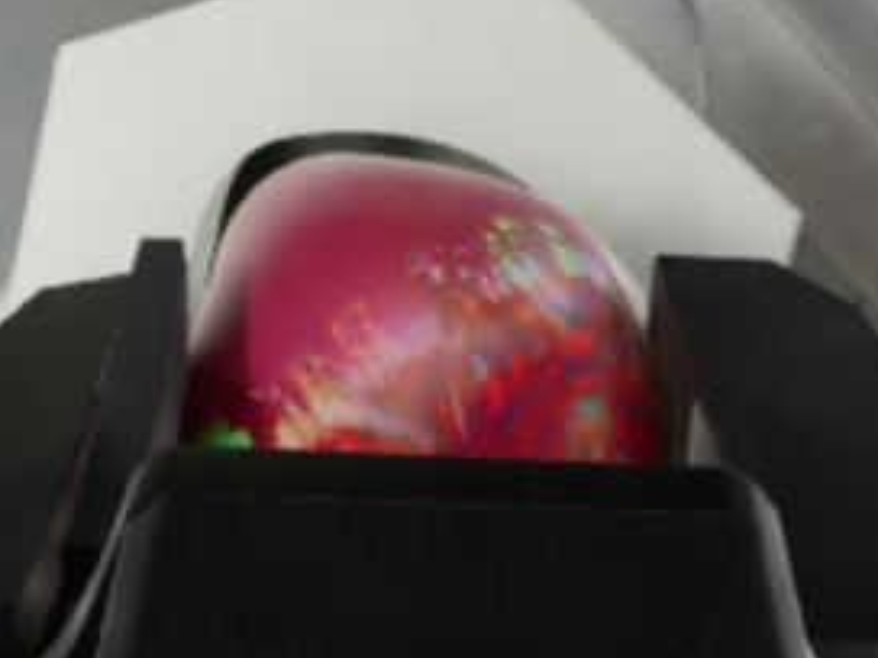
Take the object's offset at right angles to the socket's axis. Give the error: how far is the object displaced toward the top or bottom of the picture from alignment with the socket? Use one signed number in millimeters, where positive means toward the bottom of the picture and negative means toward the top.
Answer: -1 mm

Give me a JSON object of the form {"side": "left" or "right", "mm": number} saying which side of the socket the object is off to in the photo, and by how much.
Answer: {"side": "right", "mm": 3}

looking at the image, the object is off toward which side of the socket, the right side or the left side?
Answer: the right side
